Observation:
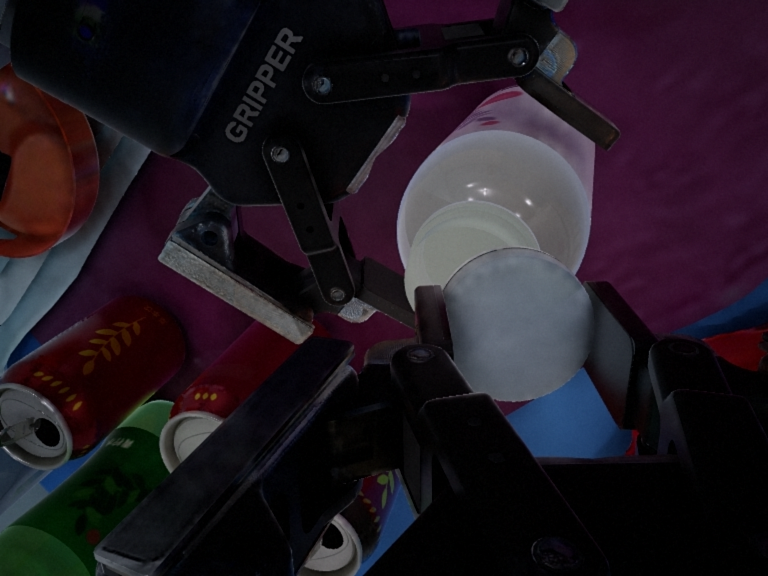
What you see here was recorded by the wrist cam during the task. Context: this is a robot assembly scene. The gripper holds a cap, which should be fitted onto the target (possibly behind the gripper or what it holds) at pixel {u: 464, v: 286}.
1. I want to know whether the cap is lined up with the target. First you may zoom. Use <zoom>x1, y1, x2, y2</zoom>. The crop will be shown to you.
<zoom>350, 150, 740, 540</zoom>
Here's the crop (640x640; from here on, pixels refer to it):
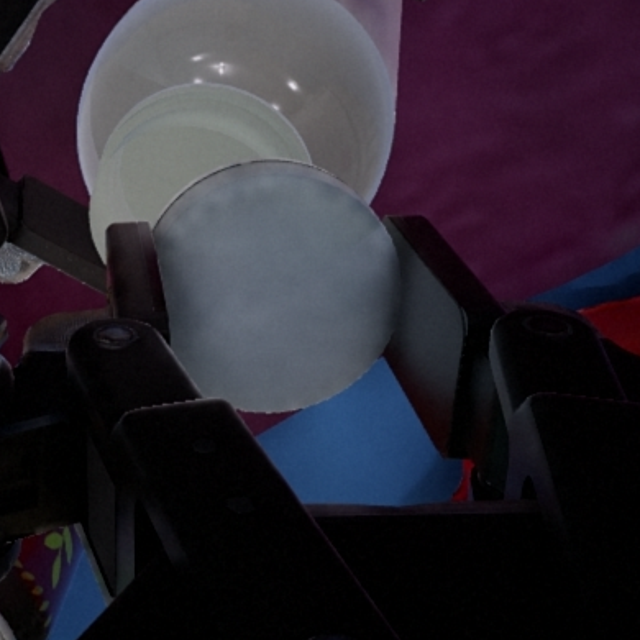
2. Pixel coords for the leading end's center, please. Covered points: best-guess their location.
[262, 274]
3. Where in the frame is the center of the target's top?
[188, 223]
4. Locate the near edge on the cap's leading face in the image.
[296, 159]
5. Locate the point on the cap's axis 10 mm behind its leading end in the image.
[271, 297]
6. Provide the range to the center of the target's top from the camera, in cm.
18.2 cm
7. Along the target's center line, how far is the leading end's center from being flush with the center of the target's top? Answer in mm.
9 mm
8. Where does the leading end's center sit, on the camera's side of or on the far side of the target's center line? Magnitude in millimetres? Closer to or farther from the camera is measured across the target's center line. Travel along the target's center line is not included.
0 mm
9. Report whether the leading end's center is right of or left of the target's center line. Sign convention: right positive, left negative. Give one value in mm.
14
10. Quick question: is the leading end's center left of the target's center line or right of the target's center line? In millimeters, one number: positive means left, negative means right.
-14
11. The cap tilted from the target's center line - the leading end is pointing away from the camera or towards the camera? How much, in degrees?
away, 10 degrees
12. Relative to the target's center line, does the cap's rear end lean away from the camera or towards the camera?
towards
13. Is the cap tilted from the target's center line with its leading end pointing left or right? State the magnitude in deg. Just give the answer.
left, 12 degrees
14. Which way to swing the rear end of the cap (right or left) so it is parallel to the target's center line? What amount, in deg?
left, 12 degrees
